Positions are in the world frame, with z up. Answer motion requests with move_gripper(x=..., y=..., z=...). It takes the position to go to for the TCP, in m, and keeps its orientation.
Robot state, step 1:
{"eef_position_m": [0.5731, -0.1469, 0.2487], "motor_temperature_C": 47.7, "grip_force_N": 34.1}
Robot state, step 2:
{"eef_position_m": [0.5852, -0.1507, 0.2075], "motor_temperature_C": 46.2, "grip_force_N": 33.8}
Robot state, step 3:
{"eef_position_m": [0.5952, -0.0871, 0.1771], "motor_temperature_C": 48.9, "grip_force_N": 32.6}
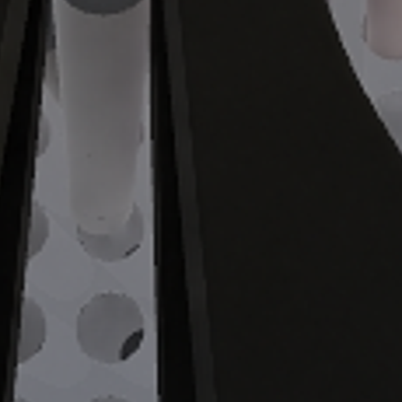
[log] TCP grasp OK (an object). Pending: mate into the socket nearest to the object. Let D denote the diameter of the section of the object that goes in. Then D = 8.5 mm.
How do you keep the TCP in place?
move_gripper(x=0.5952, y=-0.0871, z=0.1771)

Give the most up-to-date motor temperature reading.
48.9 C

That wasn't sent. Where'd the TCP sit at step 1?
[0.5731, -0.1469, 0.2487]
